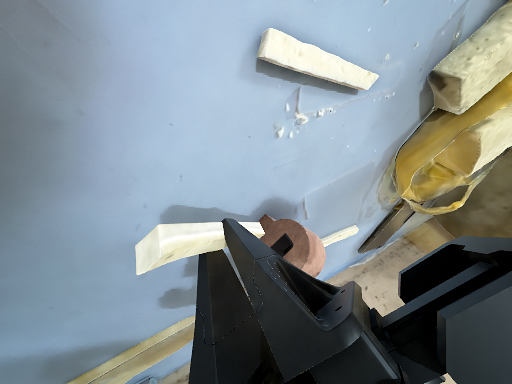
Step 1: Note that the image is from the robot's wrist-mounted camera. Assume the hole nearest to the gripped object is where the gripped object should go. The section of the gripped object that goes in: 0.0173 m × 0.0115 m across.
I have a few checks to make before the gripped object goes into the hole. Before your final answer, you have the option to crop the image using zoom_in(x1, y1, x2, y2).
zoom_in(180, 160, 320, 300)
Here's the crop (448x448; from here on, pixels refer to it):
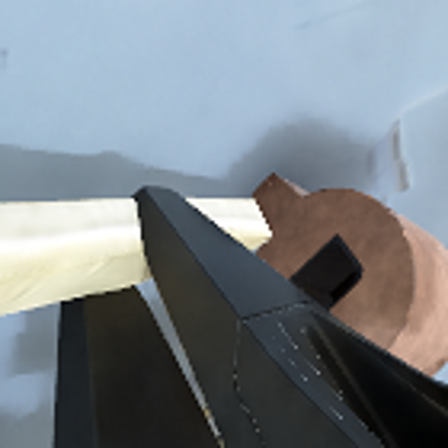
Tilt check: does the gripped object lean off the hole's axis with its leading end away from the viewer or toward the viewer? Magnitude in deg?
away, 17°
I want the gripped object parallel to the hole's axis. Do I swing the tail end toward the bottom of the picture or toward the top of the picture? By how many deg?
up, 13°
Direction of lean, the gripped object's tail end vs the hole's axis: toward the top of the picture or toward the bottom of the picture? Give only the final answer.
down
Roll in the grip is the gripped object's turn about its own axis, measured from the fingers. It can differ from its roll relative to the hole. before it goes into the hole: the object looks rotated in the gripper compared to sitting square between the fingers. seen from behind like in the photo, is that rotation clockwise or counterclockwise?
clockwise
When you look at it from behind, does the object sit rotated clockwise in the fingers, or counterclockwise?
clockwise
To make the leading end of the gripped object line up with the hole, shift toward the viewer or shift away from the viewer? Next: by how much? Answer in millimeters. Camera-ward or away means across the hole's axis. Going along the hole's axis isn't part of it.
toward, 6.5 mm
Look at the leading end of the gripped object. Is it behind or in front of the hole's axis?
behind
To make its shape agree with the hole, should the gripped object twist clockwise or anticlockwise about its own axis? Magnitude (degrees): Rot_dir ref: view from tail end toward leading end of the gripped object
anticlockwise, 12°
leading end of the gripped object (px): (242,232)
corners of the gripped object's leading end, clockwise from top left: (210,228), (255,198), (276,236), (229,266)
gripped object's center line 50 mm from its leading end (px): (132,248)
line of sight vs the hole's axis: 31°
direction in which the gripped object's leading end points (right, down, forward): [0.42, 0.13, 0.90]
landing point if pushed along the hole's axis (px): (311,260)
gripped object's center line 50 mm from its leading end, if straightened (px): (100,174)
